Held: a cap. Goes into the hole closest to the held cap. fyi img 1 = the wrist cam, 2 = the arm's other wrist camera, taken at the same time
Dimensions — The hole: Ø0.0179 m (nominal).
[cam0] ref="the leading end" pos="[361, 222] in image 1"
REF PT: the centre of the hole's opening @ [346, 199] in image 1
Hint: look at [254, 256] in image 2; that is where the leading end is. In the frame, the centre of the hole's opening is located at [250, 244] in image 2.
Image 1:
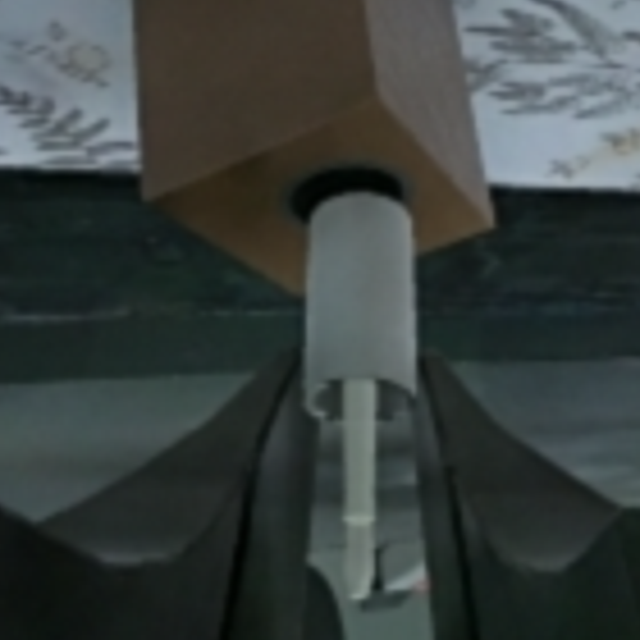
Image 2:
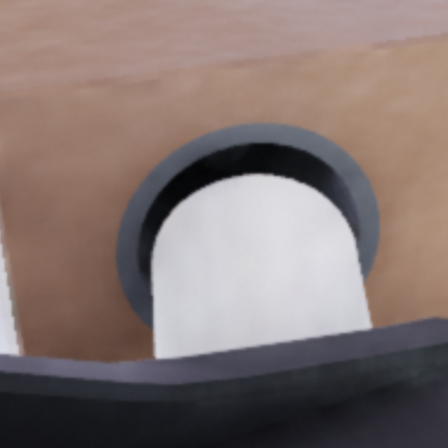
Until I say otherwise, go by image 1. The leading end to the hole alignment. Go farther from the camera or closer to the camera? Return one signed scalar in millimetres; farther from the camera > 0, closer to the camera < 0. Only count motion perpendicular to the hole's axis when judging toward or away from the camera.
1.6

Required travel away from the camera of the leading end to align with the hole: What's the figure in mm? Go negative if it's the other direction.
1.6

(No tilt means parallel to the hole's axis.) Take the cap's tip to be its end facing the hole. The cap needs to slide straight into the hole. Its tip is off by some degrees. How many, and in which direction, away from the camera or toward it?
7.2 degrees, away from the camera.

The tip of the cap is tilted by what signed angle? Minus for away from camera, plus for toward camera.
-7.2°
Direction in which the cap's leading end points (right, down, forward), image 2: [-0.13, -0.64, 0.76]

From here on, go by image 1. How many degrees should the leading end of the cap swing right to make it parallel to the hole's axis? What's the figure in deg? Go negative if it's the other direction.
-6.7

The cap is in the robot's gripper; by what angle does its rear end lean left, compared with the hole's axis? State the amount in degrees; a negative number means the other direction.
6.7
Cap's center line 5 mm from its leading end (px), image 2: [258, 294]
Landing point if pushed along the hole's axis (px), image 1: [356, 192]
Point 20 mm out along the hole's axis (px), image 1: [362, 315]
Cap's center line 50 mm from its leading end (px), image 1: [358, 539]
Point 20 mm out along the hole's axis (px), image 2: [313, 386]
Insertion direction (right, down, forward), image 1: [-0.13, -0.94, 0.33]
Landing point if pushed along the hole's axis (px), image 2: [239, 222]

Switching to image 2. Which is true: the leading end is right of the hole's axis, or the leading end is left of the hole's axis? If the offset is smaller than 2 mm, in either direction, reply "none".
none
